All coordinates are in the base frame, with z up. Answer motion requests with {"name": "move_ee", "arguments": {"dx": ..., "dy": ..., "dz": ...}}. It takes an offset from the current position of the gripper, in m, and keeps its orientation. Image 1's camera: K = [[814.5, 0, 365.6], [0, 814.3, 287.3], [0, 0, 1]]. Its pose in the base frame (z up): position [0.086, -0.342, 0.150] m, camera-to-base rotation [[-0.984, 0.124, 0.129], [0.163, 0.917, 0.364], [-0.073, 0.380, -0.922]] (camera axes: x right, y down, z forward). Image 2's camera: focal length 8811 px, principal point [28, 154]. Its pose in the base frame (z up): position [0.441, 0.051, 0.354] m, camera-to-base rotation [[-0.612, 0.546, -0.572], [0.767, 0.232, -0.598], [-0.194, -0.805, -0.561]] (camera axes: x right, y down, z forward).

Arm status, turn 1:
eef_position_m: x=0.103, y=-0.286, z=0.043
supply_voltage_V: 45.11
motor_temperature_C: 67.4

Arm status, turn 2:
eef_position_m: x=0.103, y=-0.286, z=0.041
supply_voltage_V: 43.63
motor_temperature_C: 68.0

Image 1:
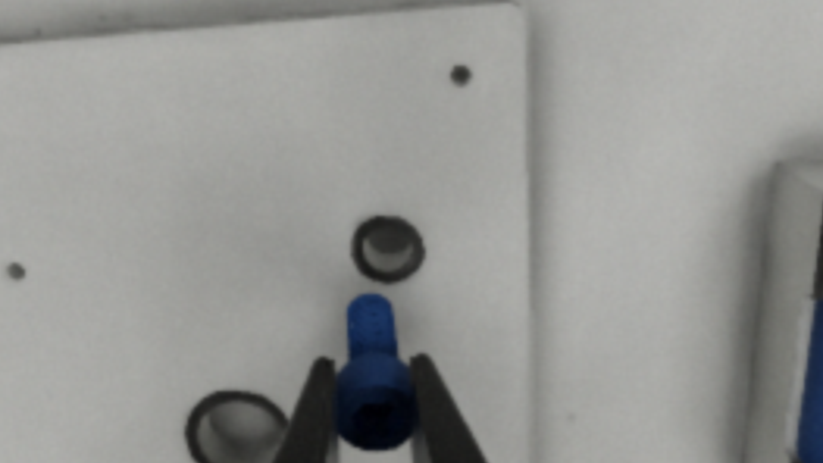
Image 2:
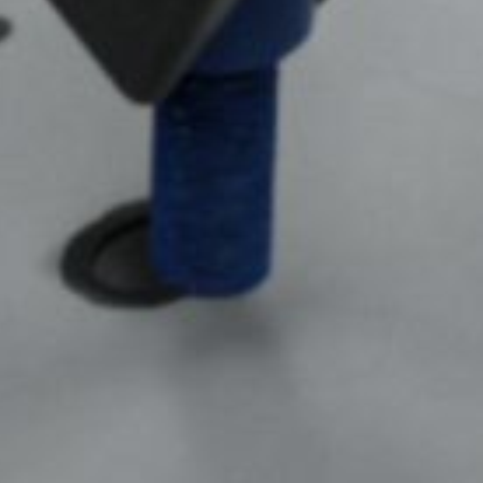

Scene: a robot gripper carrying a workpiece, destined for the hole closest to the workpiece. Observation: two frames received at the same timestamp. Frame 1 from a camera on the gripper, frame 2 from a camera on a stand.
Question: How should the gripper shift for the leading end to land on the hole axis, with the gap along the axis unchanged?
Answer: {"name": "move_ee", "arguments": {"dx": -0.004, "dy": -0.009, "dz": 0.000}}

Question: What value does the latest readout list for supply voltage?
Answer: 43.63 V
